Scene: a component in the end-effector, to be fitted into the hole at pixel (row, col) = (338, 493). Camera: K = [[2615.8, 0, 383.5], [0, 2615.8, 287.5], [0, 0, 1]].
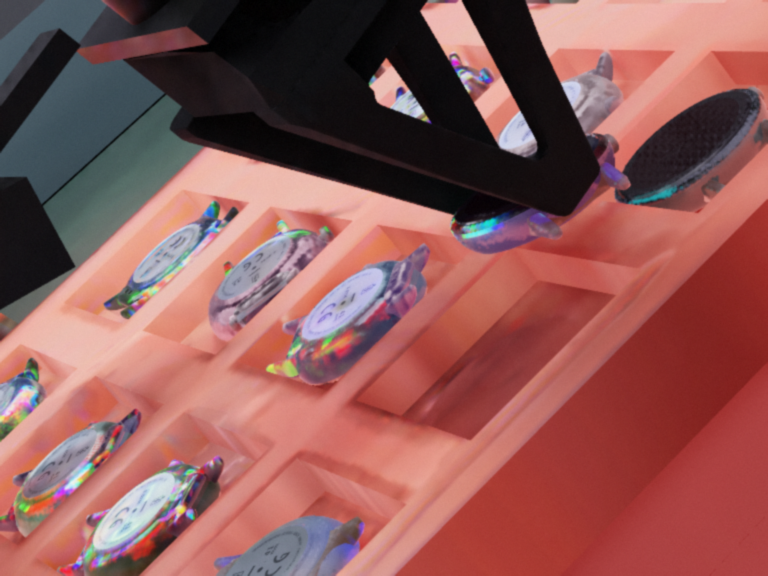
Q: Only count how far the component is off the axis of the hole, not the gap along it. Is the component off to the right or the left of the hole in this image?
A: The right

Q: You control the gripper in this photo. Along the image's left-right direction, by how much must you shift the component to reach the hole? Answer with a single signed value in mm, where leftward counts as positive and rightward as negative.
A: +28.0 mm

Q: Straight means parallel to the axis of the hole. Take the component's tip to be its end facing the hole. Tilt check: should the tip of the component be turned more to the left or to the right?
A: right

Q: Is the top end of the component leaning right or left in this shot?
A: Right.

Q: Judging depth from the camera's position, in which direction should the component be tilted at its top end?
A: Toward the camera's position

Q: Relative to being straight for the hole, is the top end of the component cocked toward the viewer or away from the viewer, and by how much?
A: Away from the viewer, 6°

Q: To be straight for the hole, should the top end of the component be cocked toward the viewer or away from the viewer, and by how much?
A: Toward the viewer, 6°

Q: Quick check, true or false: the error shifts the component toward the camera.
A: False

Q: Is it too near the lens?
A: No

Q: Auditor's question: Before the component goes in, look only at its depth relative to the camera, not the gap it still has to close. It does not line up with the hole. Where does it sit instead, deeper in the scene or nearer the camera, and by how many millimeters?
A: Deeper in the scene, 11.3 mm
